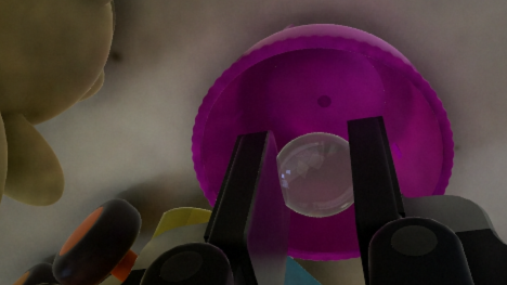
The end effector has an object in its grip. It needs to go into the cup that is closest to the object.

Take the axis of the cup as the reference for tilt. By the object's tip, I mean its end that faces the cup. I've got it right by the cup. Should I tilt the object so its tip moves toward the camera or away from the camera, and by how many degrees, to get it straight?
Tip toward the camera, 8°
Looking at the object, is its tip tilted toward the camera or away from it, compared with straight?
away
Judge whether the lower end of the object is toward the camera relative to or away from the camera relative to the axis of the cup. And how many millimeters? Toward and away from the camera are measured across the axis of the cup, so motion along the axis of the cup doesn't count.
toward, 0.8 mm
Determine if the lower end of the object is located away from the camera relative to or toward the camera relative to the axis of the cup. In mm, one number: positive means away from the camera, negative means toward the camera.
-0.8
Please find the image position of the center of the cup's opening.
(320, 163)
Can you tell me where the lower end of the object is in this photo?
(319, 170)
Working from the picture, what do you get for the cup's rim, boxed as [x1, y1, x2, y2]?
[201, 48, 443, 255]
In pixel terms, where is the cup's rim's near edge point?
(327, 48)
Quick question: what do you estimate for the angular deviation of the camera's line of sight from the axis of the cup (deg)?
32°
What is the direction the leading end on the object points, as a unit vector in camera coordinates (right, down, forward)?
[0.07, -0.33, 0.94]
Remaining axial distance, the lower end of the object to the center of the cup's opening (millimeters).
4.2 mm
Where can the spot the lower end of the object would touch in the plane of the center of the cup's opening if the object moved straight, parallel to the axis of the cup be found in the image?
(319, 160)
